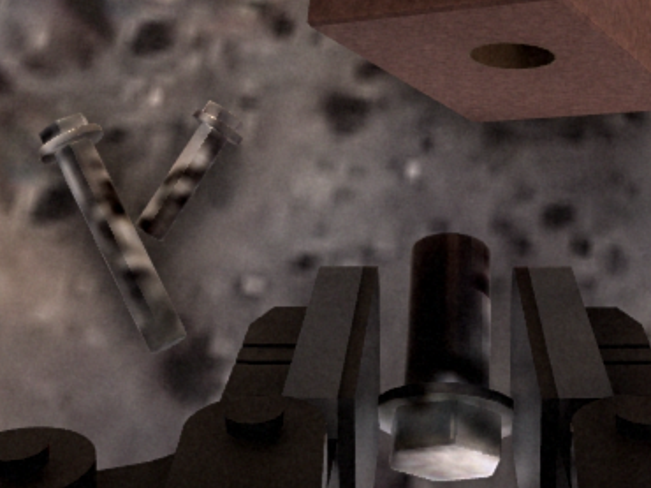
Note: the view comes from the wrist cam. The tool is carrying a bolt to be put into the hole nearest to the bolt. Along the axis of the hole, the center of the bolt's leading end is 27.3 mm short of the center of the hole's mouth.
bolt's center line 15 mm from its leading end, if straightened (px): (442, 369)
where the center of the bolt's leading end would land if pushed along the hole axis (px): (465, 48)
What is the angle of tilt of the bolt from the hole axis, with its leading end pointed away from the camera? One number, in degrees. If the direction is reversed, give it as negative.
18
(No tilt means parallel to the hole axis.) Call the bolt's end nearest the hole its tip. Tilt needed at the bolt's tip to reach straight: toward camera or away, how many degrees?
Toward, 18°
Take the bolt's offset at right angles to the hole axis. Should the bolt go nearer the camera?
No
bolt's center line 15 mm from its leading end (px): (445, 360)
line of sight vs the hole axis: 72°
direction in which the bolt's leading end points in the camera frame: [0.05, -0.80, 0.59]
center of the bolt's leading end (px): (451, 250)
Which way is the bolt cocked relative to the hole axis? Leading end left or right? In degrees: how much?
1° left
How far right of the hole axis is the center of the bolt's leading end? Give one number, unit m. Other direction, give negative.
-0.0064
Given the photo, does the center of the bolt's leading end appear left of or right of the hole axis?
left
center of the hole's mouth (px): (512, 56)
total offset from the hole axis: 0.0067 m
